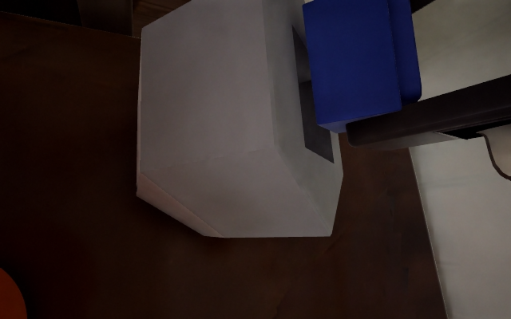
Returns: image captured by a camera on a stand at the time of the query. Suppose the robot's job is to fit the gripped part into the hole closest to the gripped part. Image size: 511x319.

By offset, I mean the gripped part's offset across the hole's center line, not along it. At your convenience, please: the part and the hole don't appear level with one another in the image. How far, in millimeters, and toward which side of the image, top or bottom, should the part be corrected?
Toward the bottom, 6.6 mm
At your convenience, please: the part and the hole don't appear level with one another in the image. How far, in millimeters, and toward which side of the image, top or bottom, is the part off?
Toward the top, 6.6 mm
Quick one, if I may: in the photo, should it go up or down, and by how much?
Down, 6.6 mm
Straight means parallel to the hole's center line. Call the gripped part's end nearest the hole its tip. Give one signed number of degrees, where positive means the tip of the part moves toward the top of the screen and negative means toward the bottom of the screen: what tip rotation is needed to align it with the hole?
-2
